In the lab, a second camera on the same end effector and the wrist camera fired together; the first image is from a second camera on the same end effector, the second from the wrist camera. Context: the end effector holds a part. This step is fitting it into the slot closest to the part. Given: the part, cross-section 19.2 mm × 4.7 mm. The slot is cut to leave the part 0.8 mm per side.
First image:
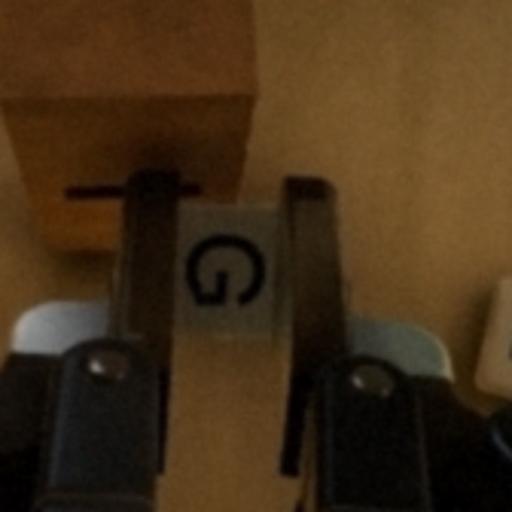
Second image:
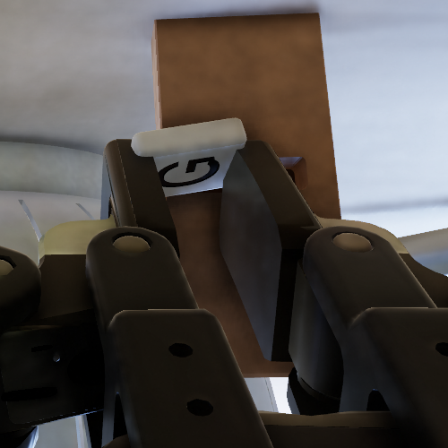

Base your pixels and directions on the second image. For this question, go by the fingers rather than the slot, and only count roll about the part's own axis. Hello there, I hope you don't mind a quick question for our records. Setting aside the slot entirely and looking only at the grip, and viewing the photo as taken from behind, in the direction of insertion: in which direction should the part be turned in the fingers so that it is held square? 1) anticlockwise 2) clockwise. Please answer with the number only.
2
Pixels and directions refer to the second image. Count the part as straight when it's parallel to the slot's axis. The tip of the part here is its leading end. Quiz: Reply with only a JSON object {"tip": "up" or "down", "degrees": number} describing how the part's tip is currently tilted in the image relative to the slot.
{"tip": "down", "degrees": 15}
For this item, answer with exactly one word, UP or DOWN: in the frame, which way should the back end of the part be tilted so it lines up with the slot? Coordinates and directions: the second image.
DOWN
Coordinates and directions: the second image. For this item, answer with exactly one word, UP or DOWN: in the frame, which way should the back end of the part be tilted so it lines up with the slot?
DOWN
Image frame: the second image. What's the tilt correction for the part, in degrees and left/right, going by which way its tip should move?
3° right
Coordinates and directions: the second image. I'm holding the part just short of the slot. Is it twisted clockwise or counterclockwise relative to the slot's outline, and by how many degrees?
Counterclockwise, 9 degrees.
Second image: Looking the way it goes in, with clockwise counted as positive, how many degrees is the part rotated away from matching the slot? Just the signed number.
-9
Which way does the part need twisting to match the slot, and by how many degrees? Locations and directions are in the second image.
Clockwise, 9°
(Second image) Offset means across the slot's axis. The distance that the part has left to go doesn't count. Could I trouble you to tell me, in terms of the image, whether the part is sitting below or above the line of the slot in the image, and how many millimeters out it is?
Below, 2.3 mm
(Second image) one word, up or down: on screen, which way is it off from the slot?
down
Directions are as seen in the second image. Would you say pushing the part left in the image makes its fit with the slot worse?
Yes
